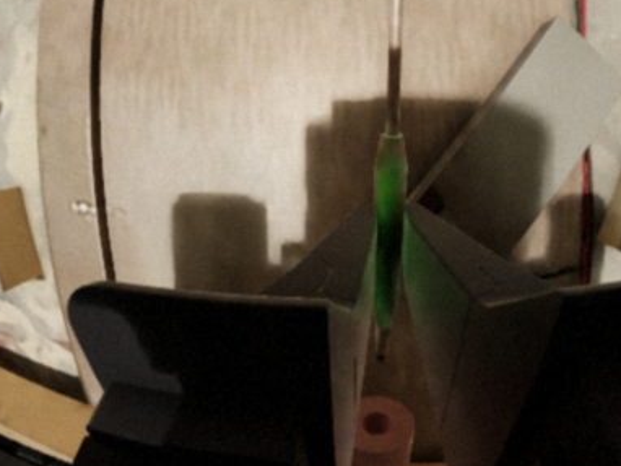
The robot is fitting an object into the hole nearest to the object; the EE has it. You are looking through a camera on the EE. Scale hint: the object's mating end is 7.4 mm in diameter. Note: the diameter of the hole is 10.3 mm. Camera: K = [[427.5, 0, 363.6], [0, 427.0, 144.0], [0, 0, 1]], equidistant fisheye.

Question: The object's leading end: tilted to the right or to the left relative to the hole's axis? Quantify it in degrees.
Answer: left, 1°
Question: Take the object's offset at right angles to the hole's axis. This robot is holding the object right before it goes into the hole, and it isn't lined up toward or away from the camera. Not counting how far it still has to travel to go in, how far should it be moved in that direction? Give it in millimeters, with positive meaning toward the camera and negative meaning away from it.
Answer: +2.4 mm
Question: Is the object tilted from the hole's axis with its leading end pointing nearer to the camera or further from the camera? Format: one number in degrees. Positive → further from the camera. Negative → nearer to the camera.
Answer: -1
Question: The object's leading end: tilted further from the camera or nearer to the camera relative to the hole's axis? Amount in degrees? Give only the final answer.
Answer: nearer, 1°
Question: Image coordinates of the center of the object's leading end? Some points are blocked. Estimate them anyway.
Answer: (381, 359)
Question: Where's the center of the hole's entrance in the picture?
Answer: (376, 423)
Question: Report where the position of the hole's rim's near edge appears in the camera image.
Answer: (376, 435)
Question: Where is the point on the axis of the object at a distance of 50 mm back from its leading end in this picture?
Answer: (388, 214)
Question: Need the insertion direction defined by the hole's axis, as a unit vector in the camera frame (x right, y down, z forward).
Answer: [-0.01, 0.95, 0.30]
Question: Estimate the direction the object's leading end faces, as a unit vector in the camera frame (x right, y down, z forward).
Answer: [-0.02, 0.96, 0.27]
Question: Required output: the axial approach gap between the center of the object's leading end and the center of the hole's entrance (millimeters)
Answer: 31.8 mm
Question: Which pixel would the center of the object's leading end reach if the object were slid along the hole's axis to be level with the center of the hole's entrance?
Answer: (378, 418)
